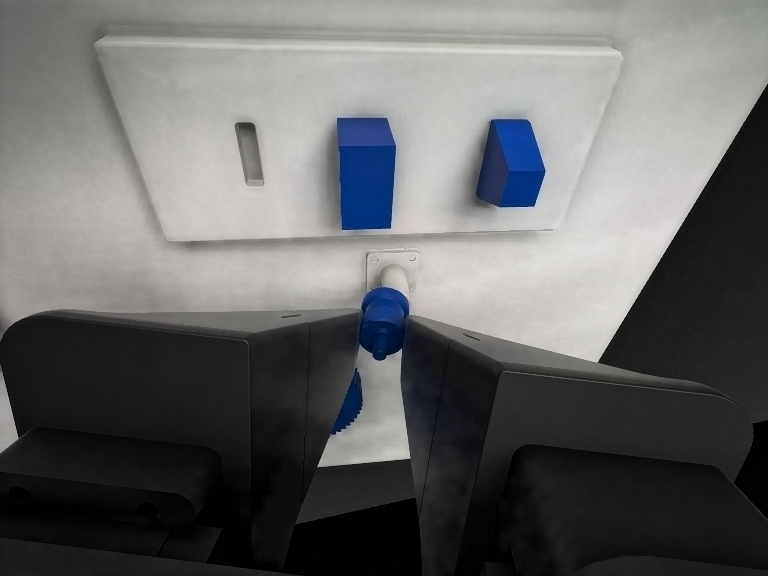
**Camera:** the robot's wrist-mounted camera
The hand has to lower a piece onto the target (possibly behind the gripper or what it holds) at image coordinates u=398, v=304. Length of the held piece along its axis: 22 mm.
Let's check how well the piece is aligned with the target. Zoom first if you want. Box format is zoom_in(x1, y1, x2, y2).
zoom_in(310, 260, 470, 420)
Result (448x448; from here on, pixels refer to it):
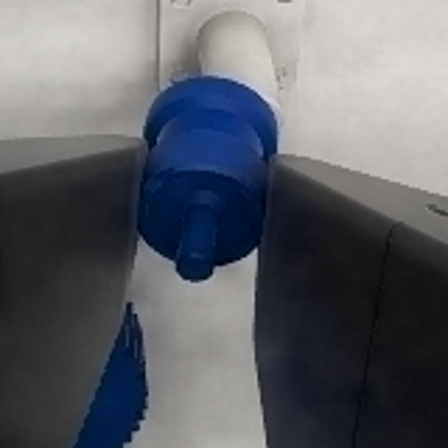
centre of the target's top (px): (248, 123)
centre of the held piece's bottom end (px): (211, 129)
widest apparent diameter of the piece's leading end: 134 px
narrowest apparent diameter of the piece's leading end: 107 px
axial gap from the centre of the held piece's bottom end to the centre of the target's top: 5 mm
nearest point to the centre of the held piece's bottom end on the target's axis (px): (254, 155)
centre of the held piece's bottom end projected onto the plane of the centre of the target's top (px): (206, 97)

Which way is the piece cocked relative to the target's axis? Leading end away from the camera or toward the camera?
away

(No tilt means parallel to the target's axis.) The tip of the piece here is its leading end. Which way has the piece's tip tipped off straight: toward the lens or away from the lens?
Away from the lens, by 10°.

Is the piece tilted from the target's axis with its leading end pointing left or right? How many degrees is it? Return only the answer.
right, 10°

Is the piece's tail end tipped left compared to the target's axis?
yes

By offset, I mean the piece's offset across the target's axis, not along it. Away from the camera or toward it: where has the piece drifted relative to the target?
Toward it

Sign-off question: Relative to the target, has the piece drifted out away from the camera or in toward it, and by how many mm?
In toward the camera, 5 mm

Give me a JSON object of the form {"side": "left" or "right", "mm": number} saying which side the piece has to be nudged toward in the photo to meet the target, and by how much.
{"side": "right", "mm": 4}

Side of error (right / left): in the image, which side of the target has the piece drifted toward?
Left
